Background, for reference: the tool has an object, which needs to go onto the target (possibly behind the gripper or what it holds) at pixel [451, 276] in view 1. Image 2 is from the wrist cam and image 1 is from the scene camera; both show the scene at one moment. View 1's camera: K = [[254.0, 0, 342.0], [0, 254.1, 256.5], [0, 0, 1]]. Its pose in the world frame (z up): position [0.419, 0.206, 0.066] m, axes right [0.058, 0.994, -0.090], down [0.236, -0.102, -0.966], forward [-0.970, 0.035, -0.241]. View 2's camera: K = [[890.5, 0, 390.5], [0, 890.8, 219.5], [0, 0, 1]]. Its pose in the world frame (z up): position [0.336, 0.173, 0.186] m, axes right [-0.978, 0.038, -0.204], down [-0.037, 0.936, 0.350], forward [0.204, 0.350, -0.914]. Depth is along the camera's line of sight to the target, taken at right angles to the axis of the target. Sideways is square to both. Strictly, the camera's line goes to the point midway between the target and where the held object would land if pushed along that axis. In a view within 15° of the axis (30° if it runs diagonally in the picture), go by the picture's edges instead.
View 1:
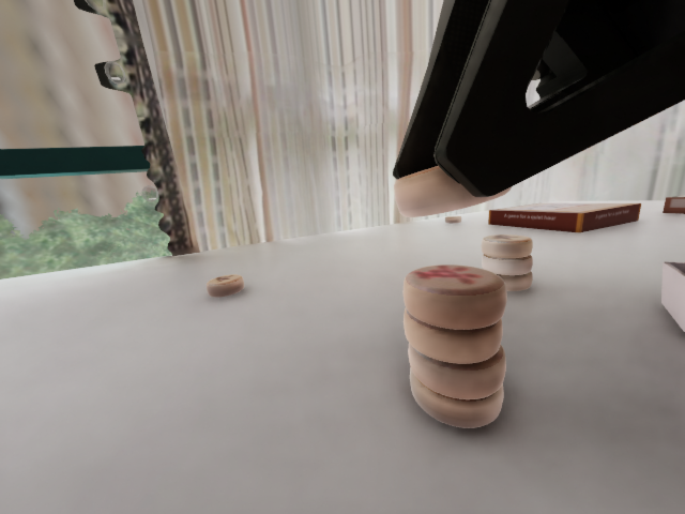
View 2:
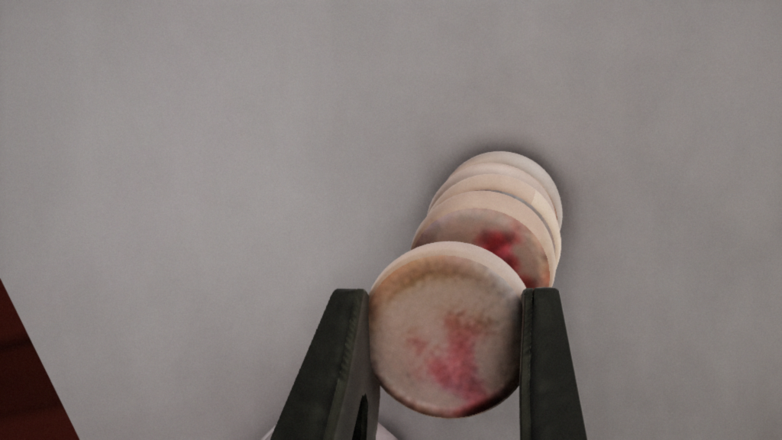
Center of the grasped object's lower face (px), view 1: (452, 204)
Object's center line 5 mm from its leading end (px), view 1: (448, 185)
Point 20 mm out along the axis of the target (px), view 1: (452, 203)
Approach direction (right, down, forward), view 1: [0.09, 0.97, 0.24]
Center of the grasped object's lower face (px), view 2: (451, 320)
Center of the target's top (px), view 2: (478, 275)
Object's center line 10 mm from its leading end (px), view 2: (445, 339)
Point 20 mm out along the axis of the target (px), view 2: (463, 326)
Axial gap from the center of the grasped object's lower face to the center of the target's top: 19.8 mm
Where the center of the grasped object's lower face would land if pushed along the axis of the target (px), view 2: (467, 269)
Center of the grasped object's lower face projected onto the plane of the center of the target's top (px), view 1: (451, 278)
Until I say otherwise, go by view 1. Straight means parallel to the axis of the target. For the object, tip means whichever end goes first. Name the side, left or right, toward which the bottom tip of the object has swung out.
right
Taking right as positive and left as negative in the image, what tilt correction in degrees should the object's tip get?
-11°
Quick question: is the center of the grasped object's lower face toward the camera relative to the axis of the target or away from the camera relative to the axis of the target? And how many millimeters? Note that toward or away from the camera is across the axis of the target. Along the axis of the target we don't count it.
2.1 mm toward
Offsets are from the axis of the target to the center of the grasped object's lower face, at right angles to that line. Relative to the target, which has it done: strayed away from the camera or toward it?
toward
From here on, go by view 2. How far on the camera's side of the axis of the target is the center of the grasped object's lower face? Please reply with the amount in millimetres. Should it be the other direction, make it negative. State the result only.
0.4
